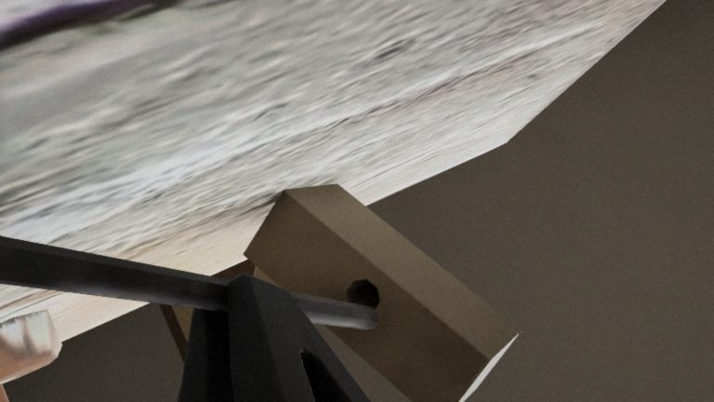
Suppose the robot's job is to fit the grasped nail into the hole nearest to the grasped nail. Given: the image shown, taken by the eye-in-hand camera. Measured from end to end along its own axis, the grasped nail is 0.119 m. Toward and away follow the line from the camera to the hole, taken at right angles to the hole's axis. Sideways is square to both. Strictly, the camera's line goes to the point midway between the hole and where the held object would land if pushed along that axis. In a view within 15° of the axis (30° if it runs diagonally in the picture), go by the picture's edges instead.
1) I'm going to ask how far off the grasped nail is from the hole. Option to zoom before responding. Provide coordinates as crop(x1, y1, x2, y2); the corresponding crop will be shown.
crop(290, 202, 490, 402)
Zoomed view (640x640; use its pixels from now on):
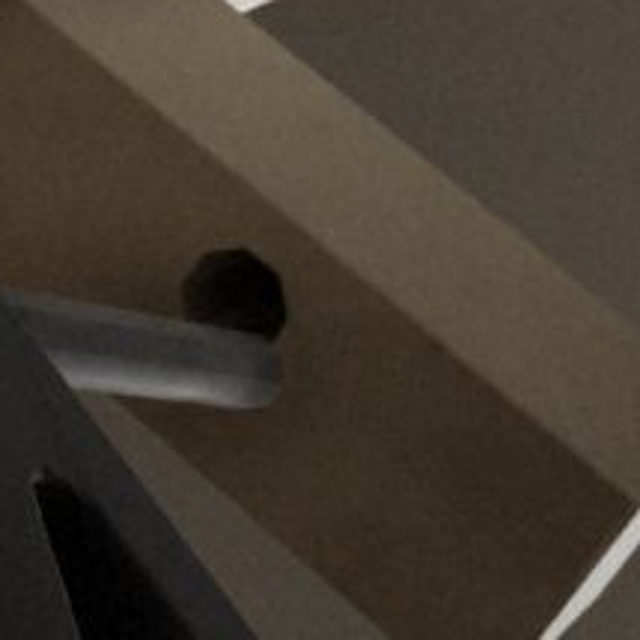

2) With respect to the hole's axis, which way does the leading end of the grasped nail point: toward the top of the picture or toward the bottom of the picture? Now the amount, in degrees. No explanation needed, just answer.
13.7° down

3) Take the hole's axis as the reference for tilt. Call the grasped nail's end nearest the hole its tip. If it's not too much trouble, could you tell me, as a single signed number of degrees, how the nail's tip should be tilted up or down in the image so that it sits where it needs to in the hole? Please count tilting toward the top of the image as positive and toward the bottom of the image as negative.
+13.7°

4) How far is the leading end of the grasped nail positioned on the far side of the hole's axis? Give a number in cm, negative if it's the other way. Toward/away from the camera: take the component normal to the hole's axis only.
-0.46

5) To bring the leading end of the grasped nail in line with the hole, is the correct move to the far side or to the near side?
Far side

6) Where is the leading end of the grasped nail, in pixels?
(253, 372)

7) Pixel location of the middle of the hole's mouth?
(233, 304)

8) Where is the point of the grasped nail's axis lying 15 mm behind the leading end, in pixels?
(162, 358)

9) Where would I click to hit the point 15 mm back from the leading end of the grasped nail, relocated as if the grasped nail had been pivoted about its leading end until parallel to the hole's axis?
(165, 416)

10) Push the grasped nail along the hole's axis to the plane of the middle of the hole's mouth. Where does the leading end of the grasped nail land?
(312, 342)
